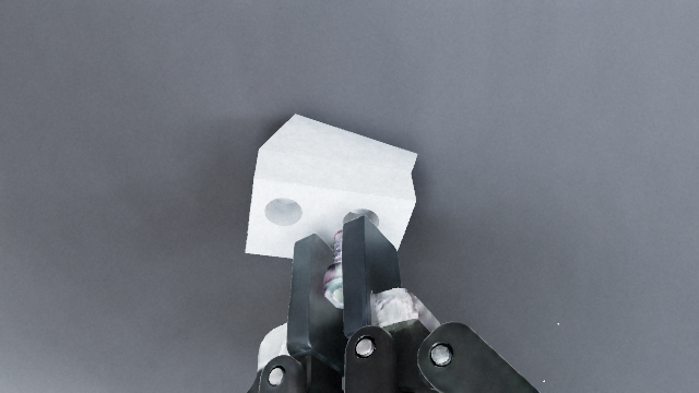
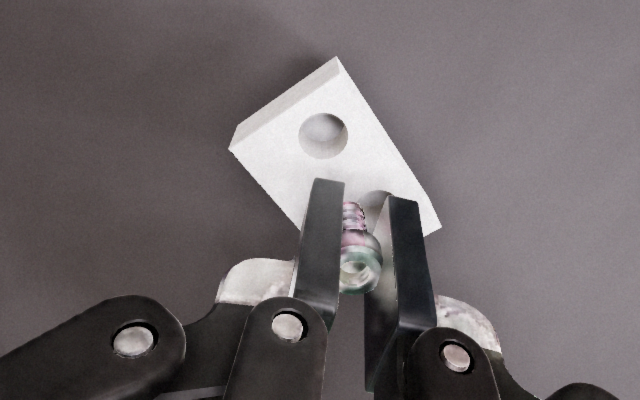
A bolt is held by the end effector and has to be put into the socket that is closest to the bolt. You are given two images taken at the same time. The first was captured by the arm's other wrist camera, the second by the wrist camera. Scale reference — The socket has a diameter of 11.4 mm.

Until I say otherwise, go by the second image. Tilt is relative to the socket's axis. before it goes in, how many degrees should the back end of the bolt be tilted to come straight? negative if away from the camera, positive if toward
-3°

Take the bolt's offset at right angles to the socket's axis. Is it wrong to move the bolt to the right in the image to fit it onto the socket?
No

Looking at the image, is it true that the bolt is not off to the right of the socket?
Yes

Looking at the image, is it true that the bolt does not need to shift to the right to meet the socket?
No
